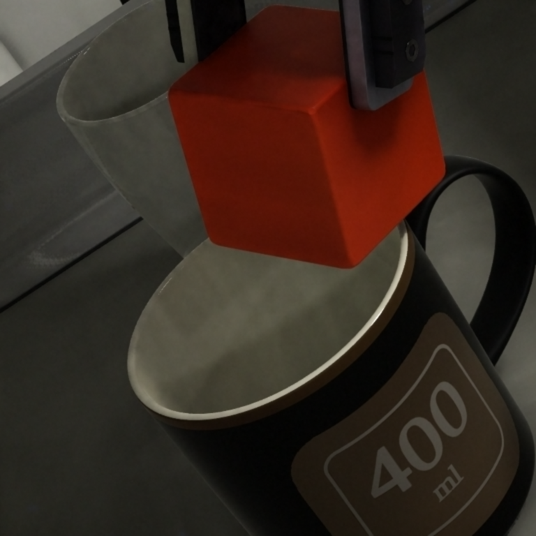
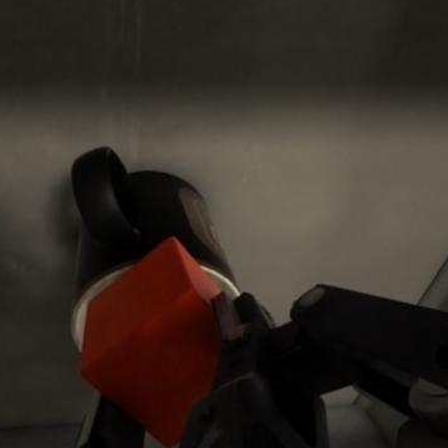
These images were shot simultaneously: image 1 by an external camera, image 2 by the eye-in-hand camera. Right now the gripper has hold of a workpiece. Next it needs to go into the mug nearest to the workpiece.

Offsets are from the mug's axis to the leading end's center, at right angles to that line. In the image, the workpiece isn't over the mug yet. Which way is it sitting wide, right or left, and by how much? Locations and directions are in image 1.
Right, 28.8 mm

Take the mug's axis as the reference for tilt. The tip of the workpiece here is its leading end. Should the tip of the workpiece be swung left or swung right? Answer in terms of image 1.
It should be swung right.
